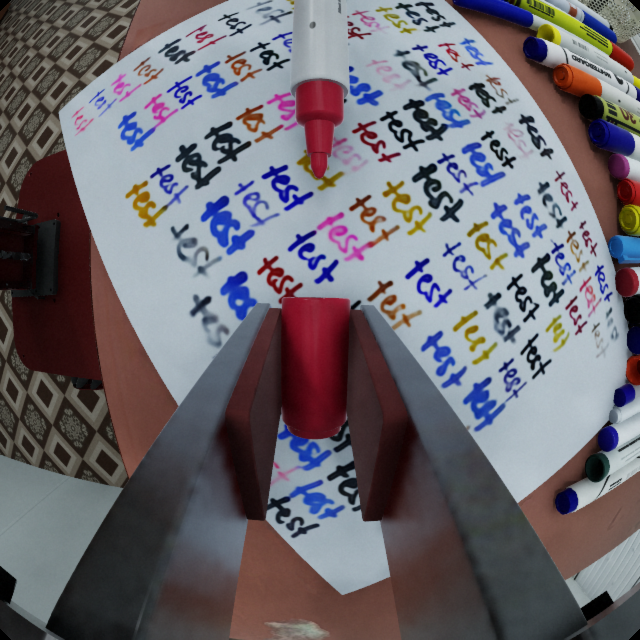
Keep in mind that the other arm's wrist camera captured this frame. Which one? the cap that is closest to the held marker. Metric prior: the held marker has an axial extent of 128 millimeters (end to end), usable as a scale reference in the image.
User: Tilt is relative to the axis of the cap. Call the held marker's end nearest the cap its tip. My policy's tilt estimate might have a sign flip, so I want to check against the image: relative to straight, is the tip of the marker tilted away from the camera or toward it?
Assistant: The tip is tilted away from the camera.
